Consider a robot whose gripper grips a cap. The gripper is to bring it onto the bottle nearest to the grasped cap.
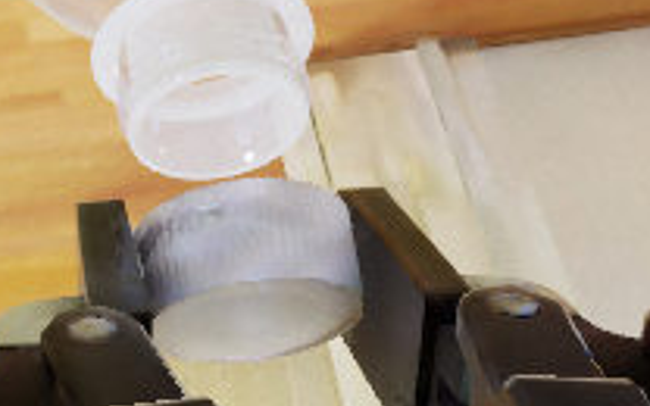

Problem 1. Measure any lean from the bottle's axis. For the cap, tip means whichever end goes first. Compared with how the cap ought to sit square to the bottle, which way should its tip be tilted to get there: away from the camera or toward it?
Away from the camera
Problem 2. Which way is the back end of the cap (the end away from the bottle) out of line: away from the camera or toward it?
Away from the camera
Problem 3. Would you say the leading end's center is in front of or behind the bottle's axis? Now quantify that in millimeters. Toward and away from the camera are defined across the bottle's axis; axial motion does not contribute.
behind, 12.0 mm
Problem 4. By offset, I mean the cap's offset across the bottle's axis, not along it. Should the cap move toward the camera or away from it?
toward
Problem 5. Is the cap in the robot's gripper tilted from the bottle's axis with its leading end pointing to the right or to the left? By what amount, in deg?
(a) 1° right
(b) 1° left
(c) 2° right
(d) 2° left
c
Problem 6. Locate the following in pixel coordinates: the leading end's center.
(238, 229)
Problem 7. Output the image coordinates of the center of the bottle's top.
(218, 127)
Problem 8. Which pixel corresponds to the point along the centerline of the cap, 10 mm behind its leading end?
(249, 294)
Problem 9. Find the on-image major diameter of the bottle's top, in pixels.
184 px
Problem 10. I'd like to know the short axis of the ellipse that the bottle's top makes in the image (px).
107 px
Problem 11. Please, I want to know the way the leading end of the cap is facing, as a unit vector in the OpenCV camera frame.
[-0.07, -0.86, 0.50]
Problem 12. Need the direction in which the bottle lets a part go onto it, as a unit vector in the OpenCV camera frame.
[-0.08, -0.82, 0.57]
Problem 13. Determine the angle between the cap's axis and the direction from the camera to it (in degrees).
64°
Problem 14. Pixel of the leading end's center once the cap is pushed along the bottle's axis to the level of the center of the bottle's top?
(227, 175)
